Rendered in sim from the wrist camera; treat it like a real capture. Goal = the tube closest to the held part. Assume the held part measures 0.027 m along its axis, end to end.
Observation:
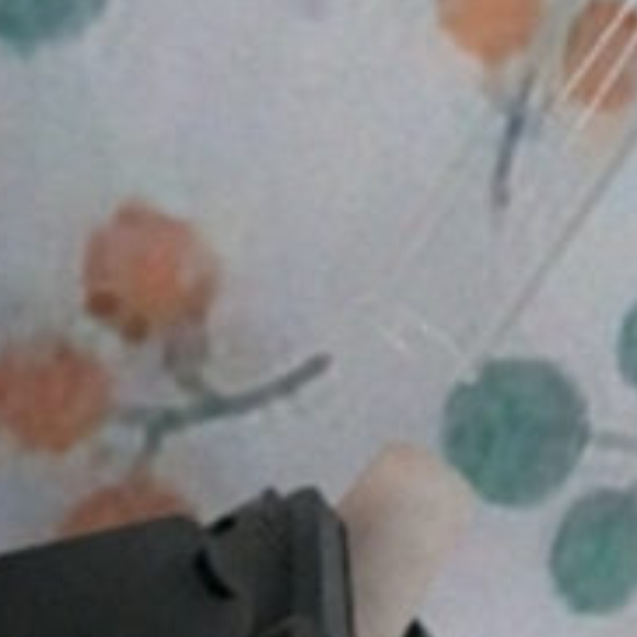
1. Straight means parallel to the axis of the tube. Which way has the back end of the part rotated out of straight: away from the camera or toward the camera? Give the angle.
Toward the camera, 16°
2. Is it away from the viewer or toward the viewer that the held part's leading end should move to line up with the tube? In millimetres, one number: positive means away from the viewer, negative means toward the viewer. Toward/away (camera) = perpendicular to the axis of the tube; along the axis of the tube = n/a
-9.5
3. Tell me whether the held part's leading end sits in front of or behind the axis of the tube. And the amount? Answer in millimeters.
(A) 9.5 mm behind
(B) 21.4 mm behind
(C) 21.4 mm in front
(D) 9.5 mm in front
A
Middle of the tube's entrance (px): (415, 342)
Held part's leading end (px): (429, 475)
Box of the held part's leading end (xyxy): [383, 439, 478, 510]
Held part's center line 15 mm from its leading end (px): (374, 556)
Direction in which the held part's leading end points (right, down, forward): [0.55, -0.79, 0.27]
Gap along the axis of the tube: 12.7 mm
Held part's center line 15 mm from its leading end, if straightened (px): (372, 560)
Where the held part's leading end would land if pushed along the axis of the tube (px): (478, 403)
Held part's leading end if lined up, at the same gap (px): (362, 420)
